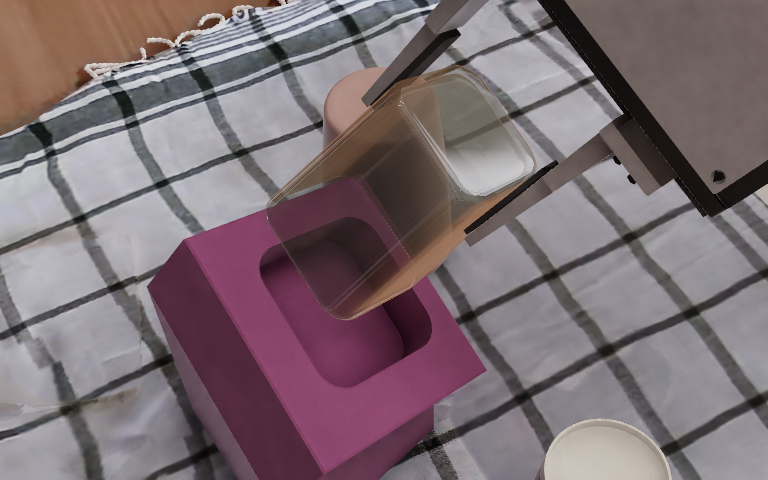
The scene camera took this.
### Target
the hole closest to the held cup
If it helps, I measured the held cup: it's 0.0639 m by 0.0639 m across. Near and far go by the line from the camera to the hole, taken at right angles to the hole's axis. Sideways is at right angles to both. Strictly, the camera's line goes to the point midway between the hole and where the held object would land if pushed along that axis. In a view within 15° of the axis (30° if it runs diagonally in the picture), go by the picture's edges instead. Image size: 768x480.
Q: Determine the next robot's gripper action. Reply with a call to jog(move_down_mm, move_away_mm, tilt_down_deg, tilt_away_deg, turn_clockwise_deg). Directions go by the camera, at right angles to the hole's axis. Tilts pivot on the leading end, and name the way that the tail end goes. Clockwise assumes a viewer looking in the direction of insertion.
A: jog(19.2, -15.6, -1, -4, 2)
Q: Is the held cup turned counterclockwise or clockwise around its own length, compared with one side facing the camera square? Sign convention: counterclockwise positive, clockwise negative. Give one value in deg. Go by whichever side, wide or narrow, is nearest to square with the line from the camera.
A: -12.9
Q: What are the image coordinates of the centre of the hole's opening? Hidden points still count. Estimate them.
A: [348, 297]
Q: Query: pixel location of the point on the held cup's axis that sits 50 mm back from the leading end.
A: [407, 185]
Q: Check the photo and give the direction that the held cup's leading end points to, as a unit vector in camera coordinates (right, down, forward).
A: [-0.55, 0.48, 0.68]
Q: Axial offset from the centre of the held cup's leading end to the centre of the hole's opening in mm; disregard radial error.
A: 3.8 mm
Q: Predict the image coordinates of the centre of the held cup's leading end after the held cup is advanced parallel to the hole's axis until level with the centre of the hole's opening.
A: [339, 247]
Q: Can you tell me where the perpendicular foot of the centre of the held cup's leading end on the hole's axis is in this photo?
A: [353, 294]
